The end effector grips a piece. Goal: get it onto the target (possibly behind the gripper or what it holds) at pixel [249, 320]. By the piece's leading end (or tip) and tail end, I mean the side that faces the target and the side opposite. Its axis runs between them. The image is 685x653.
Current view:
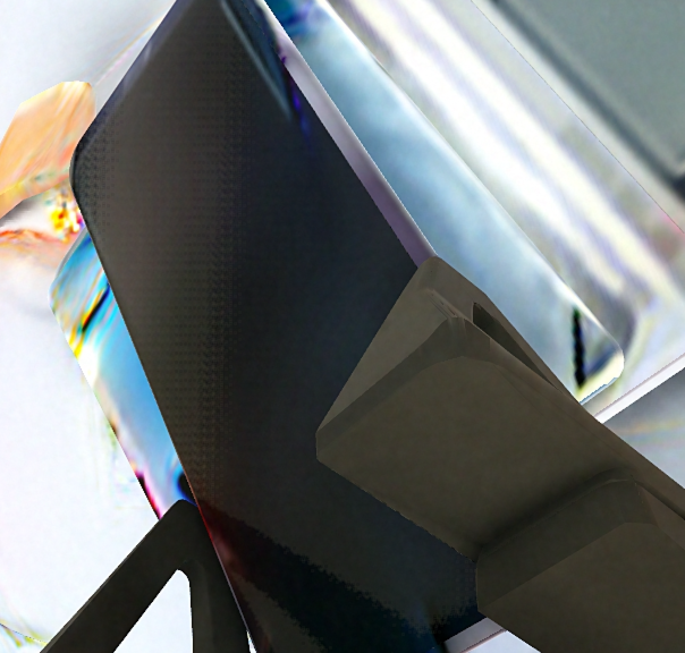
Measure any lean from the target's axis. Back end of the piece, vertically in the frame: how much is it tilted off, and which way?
8°, up
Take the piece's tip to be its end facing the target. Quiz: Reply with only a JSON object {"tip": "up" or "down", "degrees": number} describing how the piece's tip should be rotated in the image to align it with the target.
{"tip": "up", "degrees": 8}
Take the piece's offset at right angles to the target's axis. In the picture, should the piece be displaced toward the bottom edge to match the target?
Yes
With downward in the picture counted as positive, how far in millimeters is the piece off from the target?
-5 mm
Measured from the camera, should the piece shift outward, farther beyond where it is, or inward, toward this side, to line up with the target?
Outward
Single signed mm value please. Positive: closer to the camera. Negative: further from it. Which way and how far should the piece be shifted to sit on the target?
-27
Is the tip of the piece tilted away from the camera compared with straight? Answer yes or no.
no
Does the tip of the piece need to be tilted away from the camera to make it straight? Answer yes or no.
yes
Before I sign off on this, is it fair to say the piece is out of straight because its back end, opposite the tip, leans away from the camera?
Yes
